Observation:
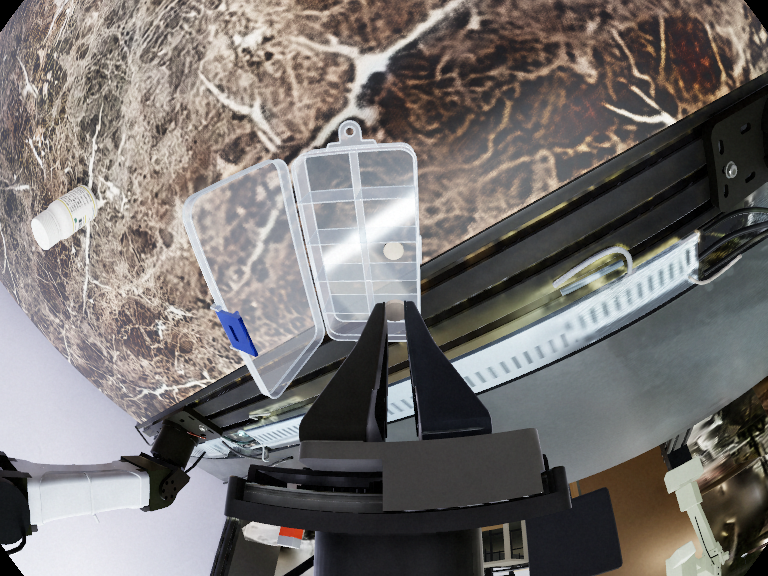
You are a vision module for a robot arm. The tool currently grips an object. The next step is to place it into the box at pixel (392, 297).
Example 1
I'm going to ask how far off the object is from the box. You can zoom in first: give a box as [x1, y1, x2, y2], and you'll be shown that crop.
[350, 190, 510, 350]
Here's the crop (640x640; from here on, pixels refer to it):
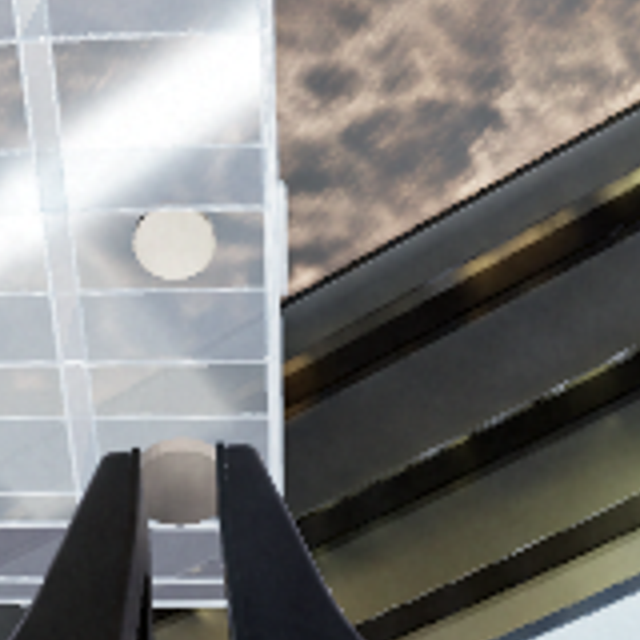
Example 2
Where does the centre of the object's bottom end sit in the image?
(180, 469)
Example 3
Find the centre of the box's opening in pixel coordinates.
(171, 430)
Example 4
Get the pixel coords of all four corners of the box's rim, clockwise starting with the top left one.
(63, 366), (270, 363), (272, 491), (80, 492)
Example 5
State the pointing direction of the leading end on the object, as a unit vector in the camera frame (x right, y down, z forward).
[0.00, -0.59, 0.81]
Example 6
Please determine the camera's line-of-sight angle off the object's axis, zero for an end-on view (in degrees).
39.7°
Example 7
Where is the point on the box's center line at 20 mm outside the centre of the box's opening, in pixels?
(162, 520)
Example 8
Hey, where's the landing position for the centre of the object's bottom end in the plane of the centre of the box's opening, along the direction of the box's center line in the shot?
(193, 329)
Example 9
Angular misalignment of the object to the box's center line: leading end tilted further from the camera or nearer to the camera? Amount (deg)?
Further, 0.4°
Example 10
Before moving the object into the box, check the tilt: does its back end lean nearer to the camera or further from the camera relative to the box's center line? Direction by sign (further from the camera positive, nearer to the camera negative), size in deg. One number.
-0.4
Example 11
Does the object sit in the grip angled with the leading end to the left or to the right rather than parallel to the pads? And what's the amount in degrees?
Left, 0.9°
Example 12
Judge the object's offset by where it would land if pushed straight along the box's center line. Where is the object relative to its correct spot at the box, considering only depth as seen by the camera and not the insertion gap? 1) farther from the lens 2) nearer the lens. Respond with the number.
2
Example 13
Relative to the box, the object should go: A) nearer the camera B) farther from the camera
B
